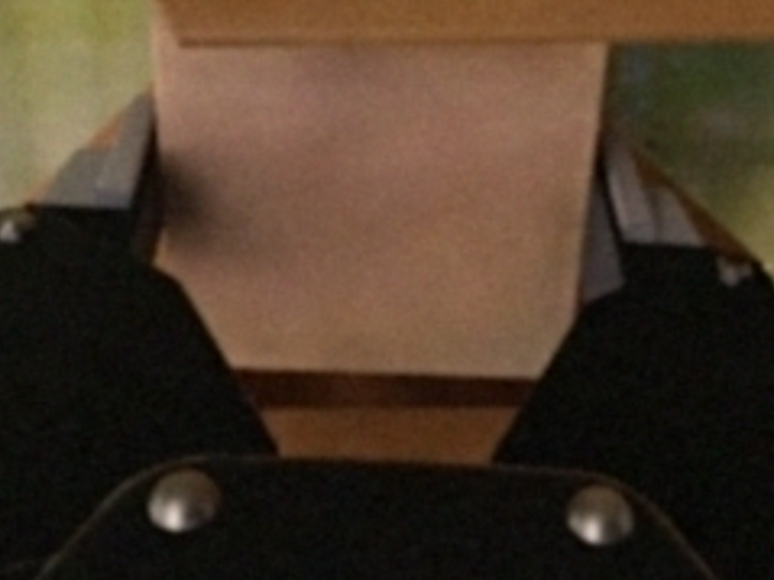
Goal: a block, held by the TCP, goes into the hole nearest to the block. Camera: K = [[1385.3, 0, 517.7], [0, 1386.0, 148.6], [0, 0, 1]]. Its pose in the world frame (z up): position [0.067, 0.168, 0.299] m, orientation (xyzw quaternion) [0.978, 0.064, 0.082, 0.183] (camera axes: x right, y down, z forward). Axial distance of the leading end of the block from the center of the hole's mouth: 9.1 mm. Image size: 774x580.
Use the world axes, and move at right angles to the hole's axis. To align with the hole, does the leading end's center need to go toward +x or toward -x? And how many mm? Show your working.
Move to the right ≈ 0.4 mm, along [1.00, 0.06, 0.07]
Move away from the viewer ≈ 4.9 mm, along [0.04, 0.33, -0.94]
x: 0.4 × 1.0 + 4.9 × 0.04 = 0.6 mm
Final answer: 0.6 mm +x
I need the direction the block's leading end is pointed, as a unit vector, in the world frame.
[0.08, -0.98, -0.20]
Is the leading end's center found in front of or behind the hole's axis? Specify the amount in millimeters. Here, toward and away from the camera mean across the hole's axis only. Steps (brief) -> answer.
Leading end at (373, 252), hole at (375, 270)
Gap along the axis ≈ 9.1 mm
Pushed straight in, it lands at (371, 291)
Its miss has a component of 21.1 px toward the viewer
Scale that way ≈ 4.3 px/mm
Offset = 21.1 / 4.3 = 4.9 mm
Final answer: 4.9 mm in front
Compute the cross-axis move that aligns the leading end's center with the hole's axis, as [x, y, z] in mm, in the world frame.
[0.6, 1.7, -4.6]
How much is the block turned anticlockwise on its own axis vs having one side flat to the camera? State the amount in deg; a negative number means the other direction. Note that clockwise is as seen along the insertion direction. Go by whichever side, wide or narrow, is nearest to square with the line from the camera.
1
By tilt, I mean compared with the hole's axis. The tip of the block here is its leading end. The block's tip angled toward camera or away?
toward
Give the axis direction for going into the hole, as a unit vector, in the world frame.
[0.08, -0.94, -0.33]
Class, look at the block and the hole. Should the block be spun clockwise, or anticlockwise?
anticlockwise
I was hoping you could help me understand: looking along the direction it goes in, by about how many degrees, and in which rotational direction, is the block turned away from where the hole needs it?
3° clockwise
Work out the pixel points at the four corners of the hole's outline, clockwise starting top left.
(207, 152), (522, 154), (570, 406), (188, 416)
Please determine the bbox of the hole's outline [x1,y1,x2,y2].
[188, 152, 570, 416]
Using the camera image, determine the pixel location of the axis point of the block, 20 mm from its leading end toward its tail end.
(379, 150)
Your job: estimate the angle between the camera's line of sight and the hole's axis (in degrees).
44
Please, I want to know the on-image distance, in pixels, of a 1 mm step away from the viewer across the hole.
4.2
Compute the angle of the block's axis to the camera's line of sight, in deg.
53
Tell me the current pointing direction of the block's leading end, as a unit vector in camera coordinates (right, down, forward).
[-0.10, 0.84, 0.54]
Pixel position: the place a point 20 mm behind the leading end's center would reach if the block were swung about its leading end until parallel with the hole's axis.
(379, 160)
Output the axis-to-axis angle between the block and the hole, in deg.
8
